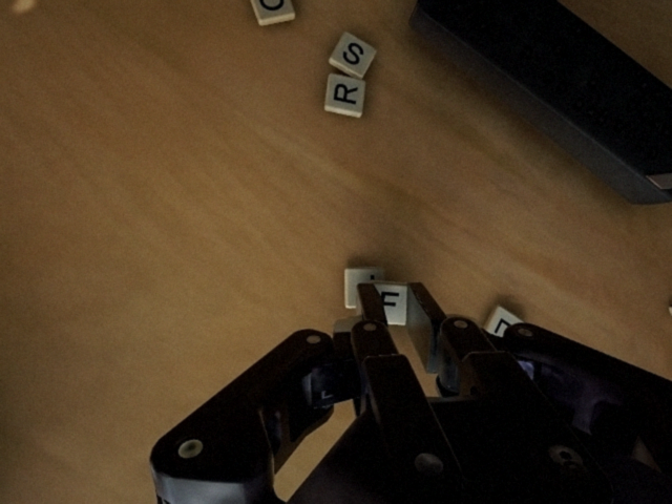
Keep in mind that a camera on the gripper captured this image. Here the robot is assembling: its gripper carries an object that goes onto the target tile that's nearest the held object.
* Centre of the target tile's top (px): x=366, y=287
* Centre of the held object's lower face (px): x=387, y=301
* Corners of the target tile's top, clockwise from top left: x=345, y=266, x=385, y=266, x=386, y=307, x=346, y=308
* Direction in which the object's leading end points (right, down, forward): [-0.06, -0.23, 0.97]
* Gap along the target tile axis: 7 mm
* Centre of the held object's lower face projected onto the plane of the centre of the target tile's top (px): x=382, y=301
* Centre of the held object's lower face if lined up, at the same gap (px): x=370, y=286

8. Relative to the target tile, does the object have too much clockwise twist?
Yes.

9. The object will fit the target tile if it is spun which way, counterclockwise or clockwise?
counterclockwise

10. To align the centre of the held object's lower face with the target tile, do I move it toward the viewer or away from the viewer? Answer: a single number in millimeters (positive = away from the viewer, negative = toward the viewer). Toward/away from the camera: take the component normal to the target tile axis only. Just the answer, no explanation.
-7

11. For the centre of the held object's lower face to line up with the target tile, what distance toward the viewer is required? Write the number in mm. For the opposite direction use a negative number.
7

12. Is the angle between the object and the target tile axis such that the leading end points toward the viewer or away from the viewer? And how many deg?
9 degrees away

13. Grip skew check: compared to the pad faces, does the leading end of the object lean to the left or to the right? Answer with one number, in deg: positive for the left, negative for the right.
0
